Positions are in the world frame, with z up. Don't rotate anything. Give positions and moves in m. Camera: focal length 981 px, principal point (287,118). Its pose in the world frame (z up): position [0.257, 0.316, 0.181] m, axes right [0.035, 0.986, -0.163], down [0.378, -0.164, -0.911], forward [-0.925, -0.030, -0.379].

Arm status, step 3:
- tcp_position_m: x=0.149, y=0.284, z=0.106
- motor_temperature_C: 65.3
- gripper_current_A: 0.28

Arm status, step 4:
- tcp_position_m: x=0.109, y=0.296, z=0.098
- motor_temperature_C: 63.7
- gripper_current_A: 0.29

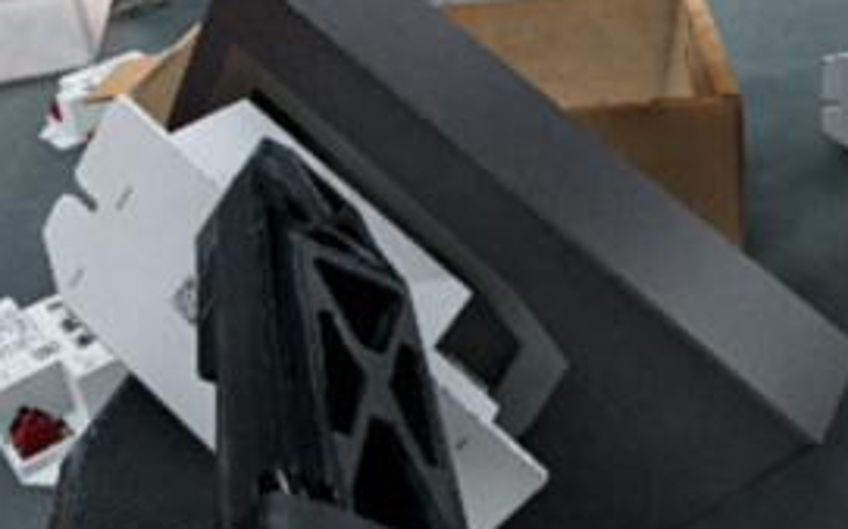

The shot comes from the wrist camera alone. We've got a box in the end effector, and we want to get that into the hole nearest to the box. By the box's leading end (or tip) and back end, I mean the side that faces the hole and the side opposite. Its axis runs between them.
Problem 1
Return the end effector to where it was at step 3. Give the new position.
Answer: x=0.149, y=0.284, z=0.106

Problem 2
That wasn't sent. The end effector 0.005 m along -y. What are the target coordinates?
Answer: x=0.109, y=0.291, z=0.098

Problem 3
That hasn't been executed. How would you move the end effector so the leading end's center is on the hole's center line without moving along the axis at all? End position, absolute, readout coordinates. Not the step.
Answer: x=0.109, y=0.296, z=0.097
